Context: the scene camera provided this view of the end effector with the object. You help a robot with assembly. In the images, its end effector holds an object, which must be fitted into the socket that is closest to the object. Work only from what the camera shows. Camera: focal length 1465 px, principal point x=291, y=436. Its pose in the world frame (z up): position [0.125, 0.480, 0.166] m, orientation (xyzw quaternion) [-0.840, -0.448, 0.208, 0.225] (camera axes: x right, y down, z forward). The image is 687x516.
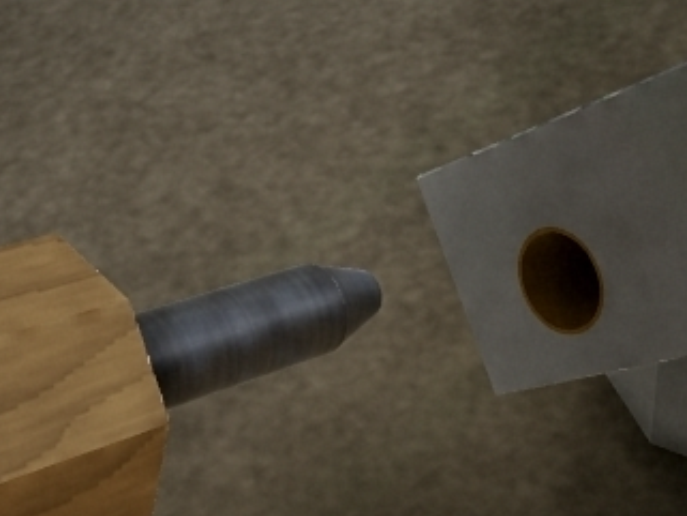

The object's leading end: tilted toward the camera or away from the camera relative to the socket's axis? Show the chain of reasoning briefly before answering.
If it were straight, the object would be seen about 52° from end-on
It's seen about 49° from end-on
Its tail end leans 52 - 49 = 3° toward the camera, so its leading end points away from the camera
Final answer: away
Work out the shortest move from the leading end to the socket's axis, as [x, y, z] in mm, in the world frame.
[3.5, -1.4, -5.1]
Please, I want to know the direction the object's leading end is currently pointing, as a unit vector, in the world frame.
[-0.13, 0.89, -0.43]
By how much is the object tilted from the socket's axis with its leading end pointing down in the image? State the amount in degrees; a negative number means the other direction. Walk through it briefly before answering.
Leading end at x=367, y=292
30 mm back along its center line: x=83, y=383
If it were straight, that would be at x=81, y=408
The difference has a component of 21.6 px up in the image
At about 13.07 px/mm, that's 21.6 / 13.07 = 1.7 mm
Its tail end leans asin(1.7 / 30) = 3° that way, so its leading end points down in the image
Final answer: 3
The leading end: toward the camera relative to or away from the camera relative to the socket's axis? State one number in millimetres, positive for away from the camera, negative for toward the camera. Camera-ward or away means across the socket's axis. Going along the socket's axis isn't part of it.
-2.0
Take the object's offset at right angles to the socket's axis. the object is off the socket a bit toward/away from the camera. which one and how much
toward, 2.0 mm
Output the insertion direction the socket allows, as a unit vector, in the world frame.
[-0.14, 0.93, -0.35]
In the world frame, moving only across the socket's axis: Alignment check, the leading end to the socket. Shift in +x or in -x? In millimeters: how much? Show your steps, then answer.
Move down in the image ≈ 6.1 mm, along [0.78, -0.12, -0.61]
Move away from the camera ≈ 2.0 mm, along [-0.61, -0.36, -0.71]
x: 6.1 × 0.78 + 2.0 × -0.61 = 3.5 mm
Final answer: +x, 3.5 mm
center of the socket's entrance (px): x=559, y=281
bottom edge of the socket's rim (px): x=579, y=328
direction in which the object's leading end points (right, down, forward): [0.75, -0.29, 0.59]
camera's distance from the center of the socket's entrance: 14.7 cm
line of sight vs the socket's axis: 46°
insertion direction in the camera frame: [0.77, -0.35, 0.54]
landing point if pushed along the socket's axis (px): x=549, y=218
